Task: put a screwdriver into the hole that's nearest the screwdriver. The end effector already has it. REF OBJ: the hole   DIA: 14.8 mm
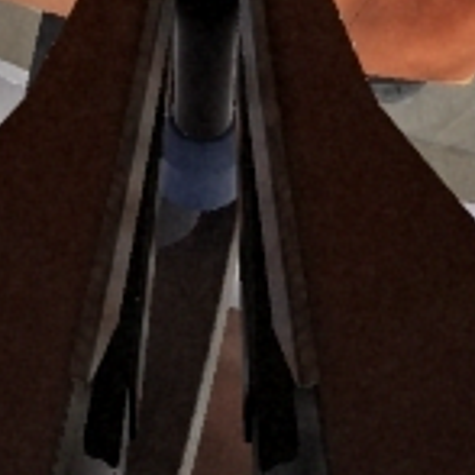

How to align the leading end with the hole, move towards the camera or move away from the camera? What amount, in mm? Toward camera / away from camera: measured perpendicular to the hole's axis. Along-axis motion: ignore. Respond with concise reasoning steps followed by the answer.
Leading end at [200, 180], hole at [149, 207]
Gap along the axis ≈ 4.8 mm
Pushed straight in, it lands at [200, 194]
Its miss has a component of 12.1 px away from the camera
Scale that way ≈ 5.38 px/mm
Offset = 12.1 / 5.38 = 2.2 mm
=> towards, 2.2 mm

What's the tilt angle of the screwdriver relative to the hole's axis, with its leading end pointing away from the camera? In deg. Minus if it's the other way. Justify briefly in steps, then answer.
If it were straight, the screwdriver would be seen about 29° from end-on
It's seen about 29° from end-on
Its tail end leans 29 - 29 = 0°
=> 0
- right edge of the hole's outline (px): [200, 206]
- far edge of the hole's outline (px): [149, 167]
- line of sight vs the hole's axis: 27°
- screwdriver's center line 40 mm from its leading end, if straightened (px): [204, 25]
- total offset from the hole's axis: 7.9 mm
